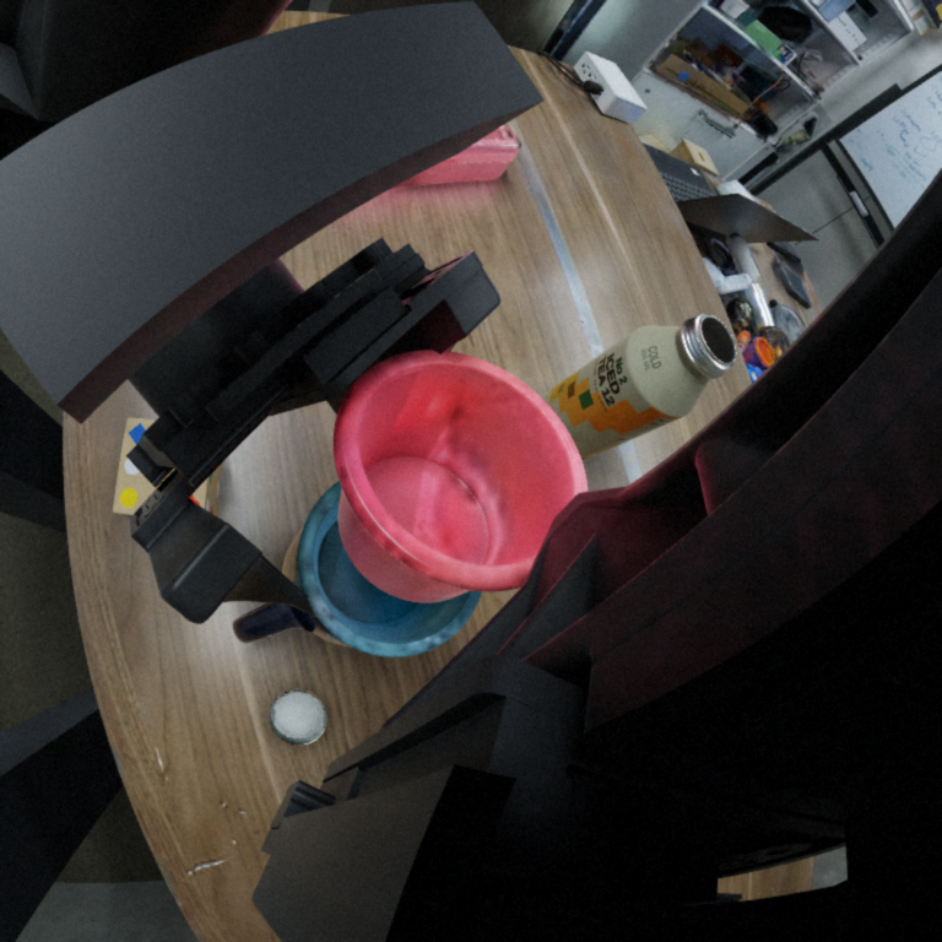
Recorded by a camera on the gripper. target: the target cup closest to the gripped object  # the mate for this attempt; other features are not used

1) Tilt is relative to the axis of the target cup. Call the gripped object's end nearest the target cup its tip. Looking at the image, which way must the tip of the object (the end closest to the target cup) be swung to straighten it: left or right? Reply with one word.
right
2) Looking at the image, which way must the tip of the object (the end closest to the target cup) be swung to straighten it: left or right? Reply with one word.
right
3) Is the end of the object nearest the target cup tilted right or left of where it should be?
left
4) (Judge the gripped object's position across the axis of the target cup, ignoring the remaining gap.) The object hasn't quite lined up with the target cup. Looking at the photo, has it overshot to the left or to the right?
It has overshot to the left.
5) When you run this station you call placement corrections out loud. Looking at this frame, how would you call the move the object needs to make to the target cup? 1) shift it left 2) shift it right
2
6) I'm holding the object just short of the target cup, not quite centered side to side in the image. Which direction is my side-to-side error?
Leftward.
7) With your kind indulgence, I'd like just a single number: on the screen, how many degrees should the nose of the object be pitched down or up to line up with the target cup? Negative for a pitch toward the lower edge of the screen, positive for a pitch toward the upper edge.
+17°
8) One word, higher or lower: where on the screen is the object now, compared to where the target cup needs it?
higher
